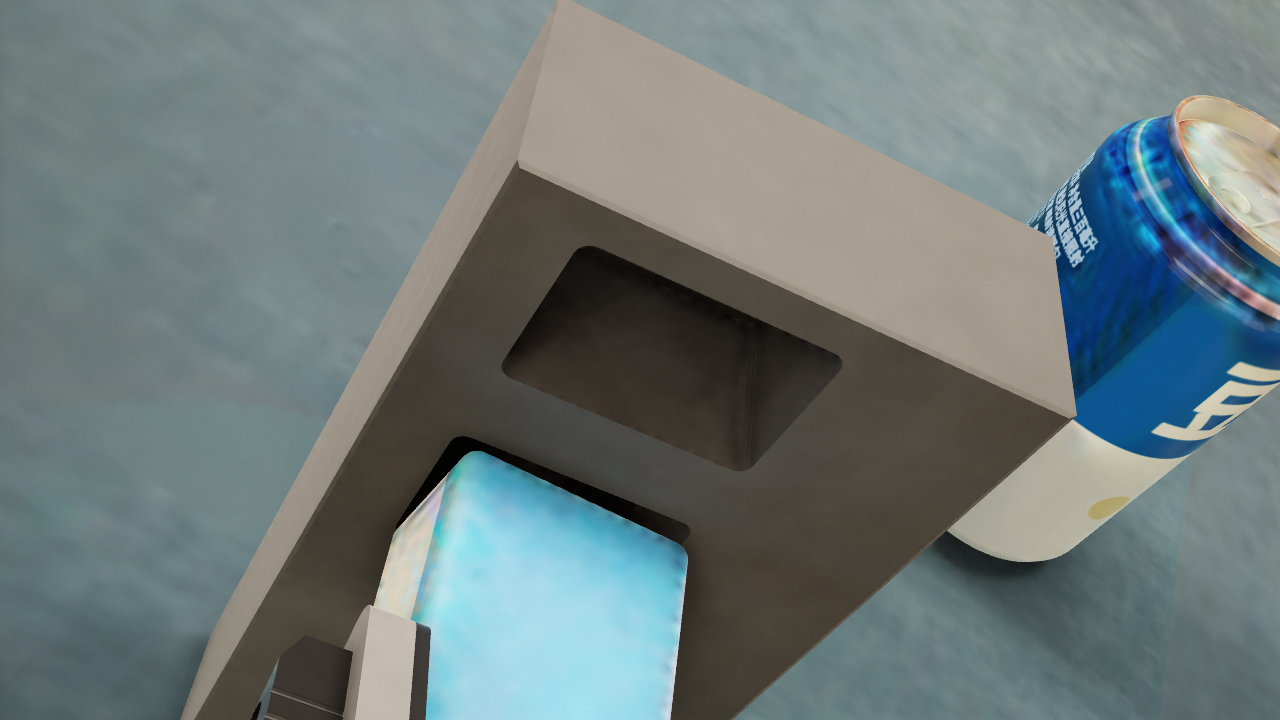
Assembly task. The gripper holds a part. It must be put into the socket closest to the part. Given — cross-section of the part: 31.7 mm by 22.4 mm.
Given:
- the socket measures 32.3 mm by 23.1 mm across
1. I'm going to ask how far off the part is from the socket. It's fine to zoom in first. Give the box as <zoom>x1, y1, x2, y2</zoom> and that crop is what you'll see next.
<zoom>270, 210, 780, 720</zoom>
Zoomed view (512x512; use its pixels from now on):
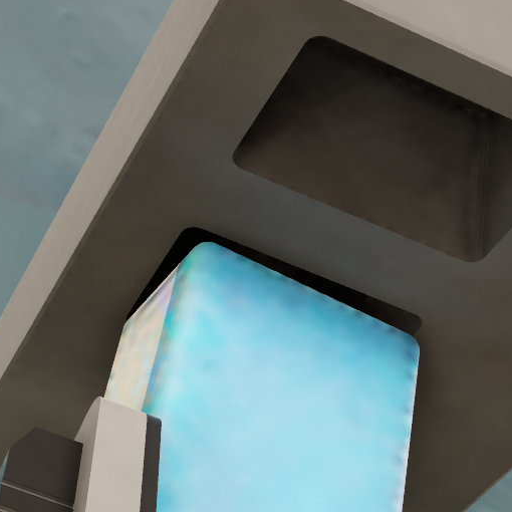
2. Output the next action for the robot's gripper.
Twist the part 5° anticlockwise, as seen from its back end. Then push it straight in.
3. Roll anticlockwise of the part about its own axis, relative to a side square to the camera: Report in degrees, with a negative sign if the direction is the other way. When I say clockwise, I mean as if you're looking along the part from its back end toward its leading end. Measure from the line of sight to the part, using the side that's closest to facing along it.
-23
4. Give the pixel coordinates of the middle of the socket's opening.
x=271, y=321
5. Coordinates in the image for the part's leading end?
x=272, y=326
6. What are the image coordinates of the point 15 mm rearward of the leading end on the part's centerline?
x=253, y=428
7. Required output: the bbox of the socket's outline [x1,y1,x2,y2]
[121, 222, 427, 408]
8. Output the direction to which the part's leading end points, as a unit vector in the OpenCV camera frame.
[0.11, -0.73, 0.68]
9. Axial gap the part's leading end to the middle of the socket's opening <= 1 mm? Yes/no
Yes
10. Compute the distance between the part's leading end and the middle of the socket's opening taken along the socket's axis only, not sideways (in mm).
0.9
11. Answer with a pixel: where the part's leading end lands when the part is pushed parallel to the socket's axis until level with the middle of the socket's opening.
x=274, y=321
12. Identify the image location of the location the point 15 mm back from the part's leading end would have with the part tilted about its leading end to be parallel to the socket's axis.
x=254, y=427
